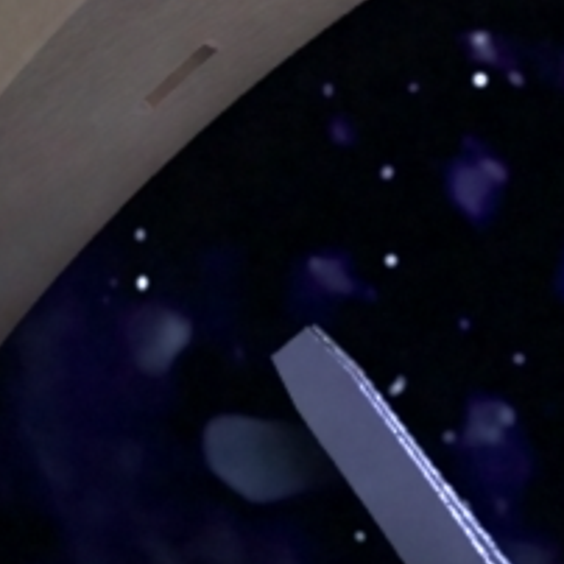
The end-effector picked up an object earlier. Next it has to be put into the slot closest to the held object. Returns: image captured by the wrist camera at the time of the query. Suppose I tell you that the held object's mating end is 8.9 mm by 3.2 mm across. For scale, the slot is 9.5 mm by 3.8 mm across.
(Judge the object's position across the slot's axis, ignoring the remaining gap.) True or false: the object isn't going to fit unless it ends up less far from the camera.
True

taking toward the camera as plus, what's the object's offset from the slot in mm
-4 mm

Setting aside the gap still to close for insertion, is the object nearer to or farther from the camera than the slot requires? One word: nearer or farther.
farther

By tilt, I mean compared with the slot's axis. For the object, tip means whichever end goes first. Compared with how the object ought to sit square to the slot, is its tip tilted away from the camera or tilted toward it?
Away from the camera

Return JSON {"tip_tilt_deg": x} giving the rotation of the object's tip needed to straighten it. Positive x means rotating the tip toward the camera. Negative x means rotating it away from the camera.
{"tip_tilt_deg": 5}

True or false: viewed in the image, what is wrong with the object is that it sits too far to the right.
False

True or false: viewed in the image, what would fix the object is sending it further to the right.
True

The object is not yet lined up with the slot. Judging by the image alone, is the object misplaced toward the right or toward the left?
Toward the left
